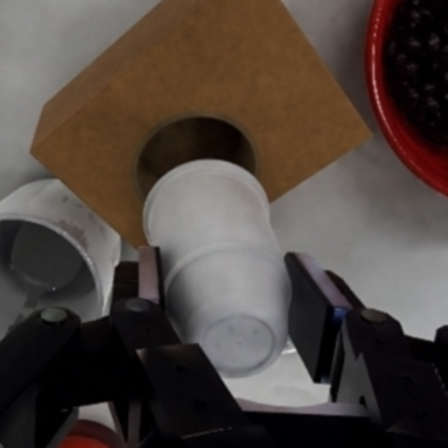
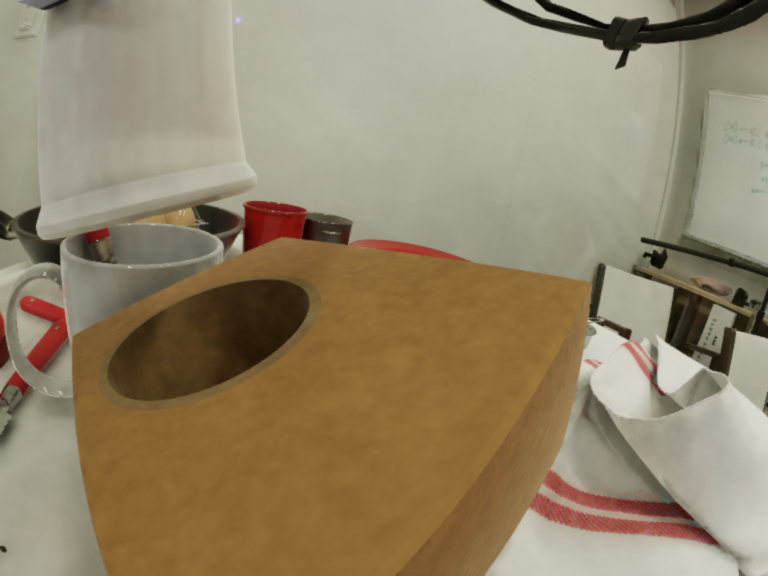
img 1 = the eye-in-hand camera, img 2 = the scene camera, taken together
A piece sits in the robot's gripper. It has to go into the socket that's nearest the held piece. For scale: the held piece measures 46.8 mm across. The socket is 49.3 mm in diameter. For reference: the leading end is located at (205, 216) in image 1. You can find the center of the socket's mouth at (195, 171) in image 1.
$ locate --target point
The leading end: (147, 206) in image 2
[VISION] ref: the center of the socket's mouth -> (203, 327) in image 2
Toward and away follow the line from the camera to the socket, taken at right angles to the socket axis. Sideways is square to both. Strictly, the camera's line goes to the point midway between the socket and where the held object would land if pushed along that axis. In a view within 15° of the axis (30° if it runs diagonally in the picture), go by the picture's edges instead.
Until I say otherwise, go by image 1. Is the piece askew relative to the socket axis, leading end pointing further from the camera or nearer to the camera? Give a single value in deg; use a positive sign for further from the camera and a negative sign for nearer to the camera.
7
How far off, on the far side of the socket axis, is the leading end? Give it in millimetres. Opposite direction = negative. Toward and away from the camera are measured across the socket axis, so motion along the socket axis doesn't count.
3
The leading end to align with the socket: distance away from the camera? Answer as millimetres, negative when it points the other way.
-3
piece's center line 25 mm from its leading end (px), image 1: (213, 250)
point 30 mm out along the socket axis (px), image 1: (205, 211)
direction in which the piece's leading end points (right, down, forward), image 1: [0.02, -0.44, 0.90]
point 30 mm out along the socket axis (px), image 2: (158, 194)
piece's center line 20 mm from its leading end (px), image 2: (136, 107)
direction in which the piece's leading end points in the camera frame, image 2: [0.04, 0.92, 0.38]
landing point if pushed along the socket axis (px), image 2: (190, 330)
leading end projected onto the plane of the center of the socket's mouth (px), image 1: (196, 178)
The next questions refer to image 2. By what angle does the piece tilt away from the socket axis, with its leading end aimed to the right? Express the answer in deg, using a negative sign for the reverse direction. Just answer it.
-7
